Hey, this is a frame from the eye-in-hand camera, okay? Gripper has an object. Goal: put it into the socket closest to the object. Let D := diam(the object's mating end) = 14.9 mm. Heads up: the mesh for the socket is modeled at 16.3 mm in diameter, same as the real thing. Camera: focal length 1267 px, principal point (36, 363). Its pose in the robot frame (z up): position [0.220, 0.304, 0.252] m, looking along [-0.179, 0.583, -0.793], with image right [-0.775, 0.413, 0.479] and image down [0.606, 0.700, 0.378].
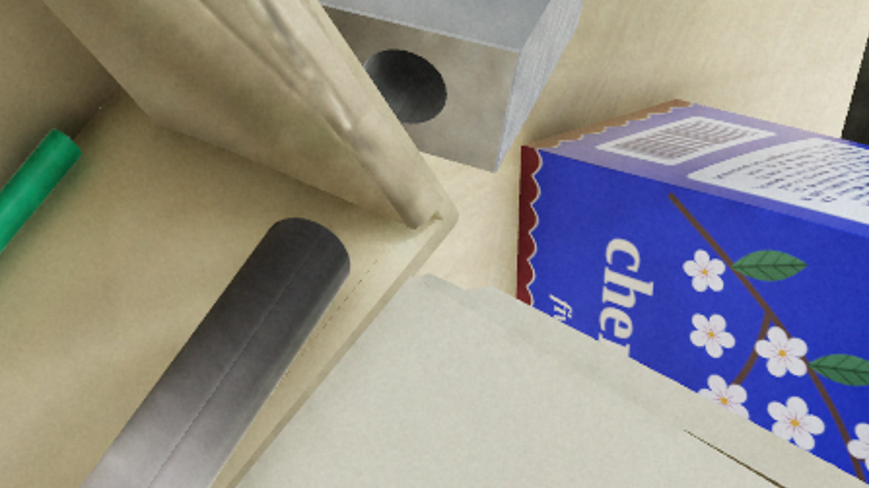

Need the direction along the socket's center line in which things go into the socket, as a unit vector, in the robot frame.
[-0.92, 0.00, -0.39]

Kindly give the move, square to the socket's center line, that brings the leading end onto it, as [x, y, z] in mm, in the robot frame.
[1.4, 1.5, -3.3]

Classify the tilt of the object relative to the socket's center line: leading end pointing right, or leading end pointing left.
Right

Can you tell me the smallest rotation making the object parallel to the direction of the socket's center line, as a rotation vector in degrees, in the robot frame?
[-1, 0, 3]

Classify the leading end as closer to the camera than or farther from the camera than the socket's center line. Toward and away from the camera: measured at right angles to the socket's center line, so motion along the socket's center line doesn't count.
Closer

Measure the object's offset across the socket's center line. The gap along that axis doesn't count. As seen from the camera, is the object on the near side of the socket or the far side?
near

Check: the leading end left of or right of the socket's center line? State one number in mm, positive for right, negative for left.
+1.8

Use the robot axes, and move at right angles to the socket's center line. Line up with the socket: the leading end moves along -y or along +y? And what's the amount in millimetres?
1.5 mm +y

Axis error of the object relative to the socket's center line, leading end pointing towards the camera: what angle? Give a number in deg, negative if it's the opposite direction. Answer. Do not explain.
-2.7

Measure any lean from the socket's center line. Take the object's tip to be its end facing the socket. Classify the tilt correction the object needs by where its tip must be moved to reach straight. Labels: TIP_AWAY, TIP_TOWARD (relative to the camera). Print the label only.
TIP_TOWARD

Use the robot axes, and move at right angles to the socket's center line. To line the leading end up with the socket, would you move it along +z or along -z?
-z
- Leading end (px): (309, 252)
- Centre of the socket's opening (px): (402, 87)
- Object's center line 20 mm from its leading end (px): (253, 332)
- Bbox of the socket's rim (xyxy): [360, 49, 447, 123]
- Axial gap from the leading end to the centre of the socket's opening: 46.8 mm
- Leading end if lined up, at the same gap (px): (292, 257)
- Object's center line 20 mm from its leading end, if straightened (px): (254, 337)
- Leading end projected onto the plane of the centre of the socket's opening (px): (419, 79)
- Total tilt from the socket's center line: 3.2°
